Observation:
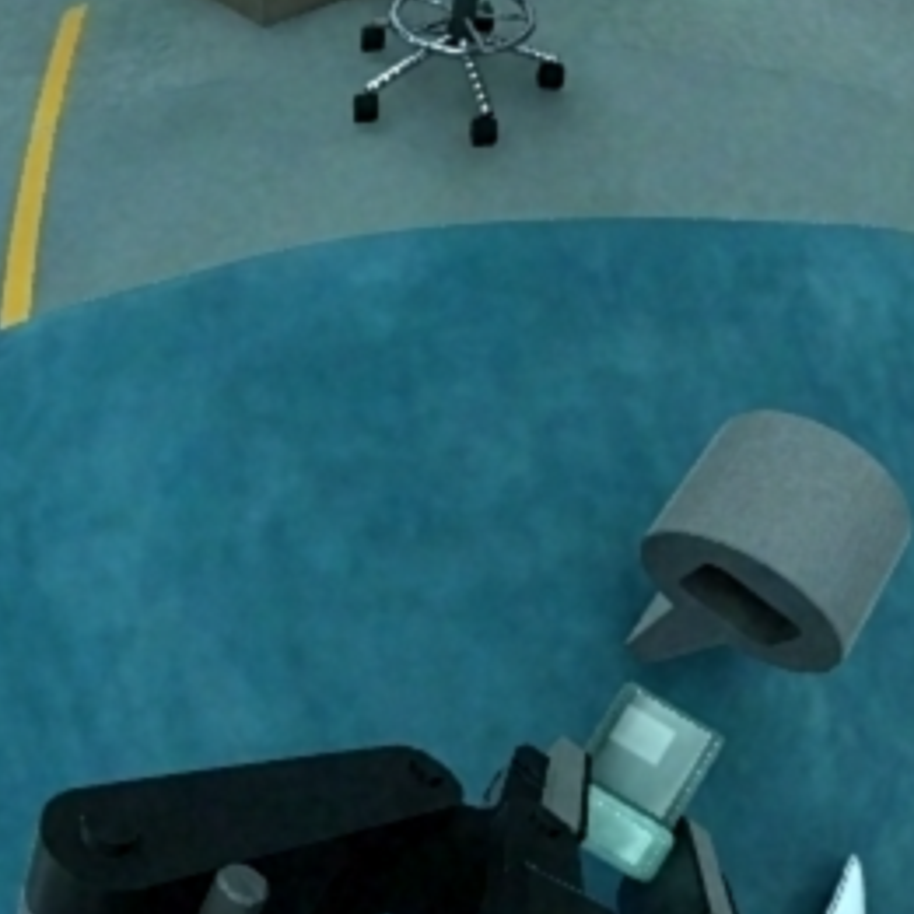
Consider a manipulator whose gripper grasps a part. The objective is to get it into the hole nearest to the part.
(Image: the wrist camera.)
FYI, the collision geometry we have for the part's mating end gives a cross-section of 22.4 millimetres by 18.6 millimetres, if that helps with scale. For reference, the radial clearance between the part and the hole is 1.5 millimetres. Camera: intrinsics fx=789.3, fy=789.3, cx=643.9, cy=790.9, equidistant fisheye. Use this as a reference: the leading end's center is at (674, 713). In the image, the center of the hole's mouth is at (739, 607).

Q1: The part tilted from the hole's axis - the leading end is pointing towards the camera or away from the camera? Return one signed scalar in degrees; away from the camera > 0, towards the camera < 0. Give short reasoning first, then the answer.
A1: If it were straight, the part would be seen about 77° from end-on
It's seen about 81° from end-on
Its rear end leans 81 - 77 = 4° away from the camera, so its leading end points towards the camera
So: -4
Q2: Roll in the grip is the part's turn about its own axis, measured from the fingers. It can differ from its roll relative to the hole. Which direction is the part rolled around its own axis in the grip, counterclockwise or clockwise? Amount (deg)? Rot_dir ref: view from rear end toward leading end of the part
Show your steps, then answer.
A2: Across its leading end, its midline runs from (626, 685) to (722, 742)
Square in the fingers, that would run from (628, 683) to (718, 742)
So it's rolled about 16° counterclockwise
So: counterclockwise, 16°
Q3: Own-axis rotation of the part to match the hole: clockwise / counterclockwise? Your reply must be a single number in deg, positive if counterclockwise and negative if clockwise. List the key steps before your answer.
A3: Across its leading end, its midline runs from (626, 685) to (722, 742)
Matched to the hole, that would run from (628, 683) to (718, 742)
So it's rolled about 15° counterclockwise
So: -15
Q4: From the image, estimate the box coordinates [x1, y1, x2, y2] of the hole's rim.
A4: [674, 559, 808, 648]
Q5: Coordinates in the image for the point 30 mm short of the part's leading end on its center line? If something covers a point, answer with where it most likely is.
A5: (597, 842)
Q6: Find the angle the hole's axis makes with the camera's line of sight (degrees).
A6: 67°
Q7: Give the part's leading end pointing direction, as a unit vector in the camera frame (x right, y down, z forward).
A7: [0.51, -0.86, 0.05]
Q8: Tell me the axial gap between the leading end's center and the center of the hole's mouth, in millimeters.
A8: 28.1 mm
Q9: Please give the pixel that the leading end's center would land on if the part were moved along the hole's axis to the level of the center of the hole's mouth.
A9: (741, 603)
